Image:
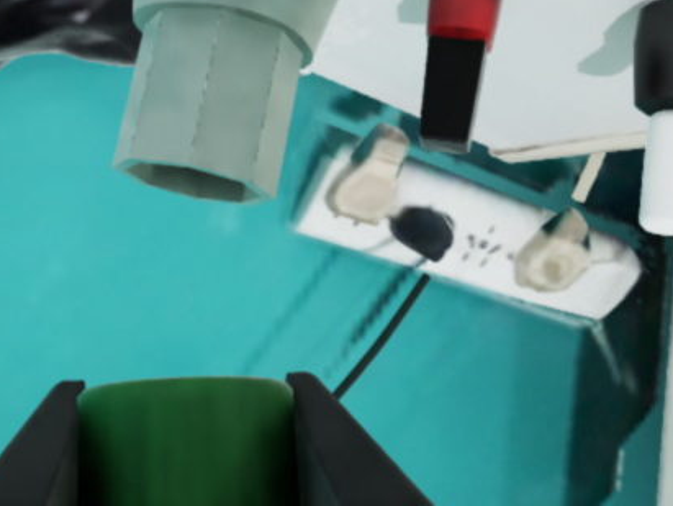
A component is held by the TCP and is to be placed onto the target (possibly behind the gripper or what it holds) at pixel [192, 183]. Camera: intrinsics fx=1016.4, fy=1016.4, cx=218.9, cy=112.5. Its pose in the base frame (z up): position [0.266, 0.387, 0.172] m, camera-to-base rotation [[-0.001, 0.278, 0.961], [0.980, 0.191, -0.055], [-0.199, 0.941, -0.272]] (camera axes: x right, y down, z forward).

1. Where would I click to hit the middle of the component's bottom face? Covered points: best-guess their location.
(184, 385)
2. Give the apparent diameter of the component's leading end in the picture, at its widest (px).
217
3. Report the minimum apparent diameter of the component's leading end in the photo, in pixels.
20
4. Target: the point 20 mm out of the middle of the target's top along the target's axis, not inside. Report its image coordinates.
(152, 370)
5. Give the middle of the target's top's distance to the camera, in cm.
11.0 cm
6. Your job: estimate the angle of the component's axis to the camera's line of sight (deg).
85.0
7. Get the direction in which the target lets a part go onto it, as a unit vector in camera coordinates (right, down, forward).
[0.20, -0.94, 0.27]
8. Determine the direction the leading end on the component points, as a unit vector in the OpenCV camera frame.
[-0.04, -0.94, 0.34]
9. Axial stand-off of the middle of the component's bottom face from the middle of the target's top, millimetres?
20.7 mm
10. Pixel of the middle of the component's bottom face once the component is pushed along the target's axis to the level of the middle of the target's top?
(223, 195)
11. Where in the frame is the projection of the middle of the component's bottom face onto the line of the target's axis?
(150, 377)
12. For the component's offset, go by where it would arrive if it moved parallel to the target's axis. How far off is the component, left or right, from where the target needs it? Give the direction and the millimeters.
3.6 mm right
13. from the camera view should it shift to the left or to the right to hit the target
to the left
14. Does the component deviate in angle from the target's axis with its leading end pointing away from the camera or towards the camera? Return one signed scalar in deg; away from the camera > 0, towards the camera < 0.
4.6
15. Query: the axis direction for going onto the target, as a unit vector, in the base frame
[0.00, 0.00, -1.00]
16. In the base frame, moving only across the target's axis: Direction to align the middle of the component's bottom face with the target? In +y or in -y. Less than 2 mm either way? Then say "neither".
-y
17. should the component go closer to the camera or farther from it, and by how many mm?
closer to the camera, 2.9 mm
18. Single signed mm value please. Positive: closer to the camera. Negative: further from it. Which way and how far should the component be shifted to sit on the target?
2.9
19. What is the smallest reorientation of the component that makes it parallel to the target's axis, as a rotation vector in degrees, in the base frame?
[14, 4, 0]
